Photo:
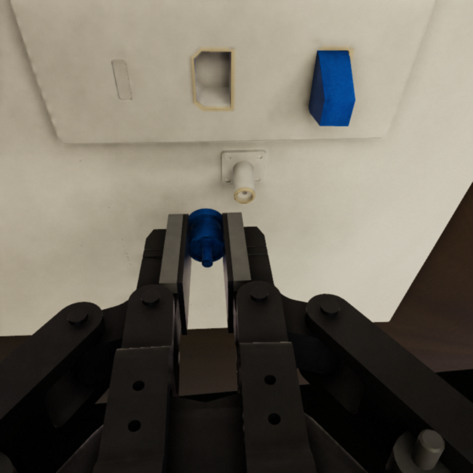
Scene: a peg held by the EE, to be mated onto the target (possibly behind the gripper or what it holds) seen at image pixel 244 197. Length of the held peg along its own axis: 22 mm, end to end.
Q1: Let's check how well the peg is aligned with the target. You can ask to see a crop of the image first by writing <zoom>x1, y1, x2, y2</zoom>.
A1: <zoom>110, 140, 290, 320</zoom>
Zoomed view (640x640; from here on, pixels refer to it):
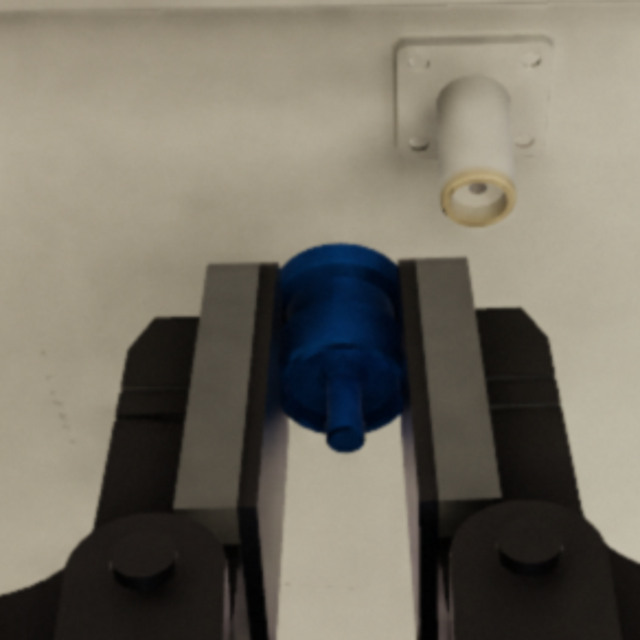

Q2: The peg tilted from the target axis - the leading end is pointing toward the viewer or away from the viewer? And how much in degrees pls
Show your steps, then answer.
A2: If it were straight, the peg would be seen about 50° from end-on
It's seen about 41° from end-on
Its tail end leans 50 - 41 = 9° toward the viewer, so its leading end points away from the viewer
Final answer: Away, 9 degrees

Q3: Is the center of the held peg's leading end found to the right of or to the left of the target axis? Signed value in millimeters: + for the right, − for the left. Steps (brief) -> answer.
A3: Leading end at [340, 290], target at [479, 203]
Gap along the axis ≈ 10.0 mm
Pushed straight on, it lands at [338, 219]
Its miss has a component of 141.2 px to the left
Scale that way ≈ 9.37 px/mm
Offset = 141.2 / 9.37 = 15.1 mm
Final answer: -15.1

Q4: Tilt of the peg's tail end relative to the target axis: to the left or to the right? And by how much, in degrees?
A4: Right, 1 degree

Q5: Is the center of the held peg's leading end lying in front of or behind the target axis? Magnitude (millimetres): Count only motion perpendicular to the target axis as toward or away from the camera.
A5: Behind, 1.4 mm
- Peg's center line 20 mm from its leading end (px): [343, 428]
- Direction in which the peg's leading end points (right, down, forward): [-0.06, -0.68, 0.73]
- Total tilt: 9 degrees
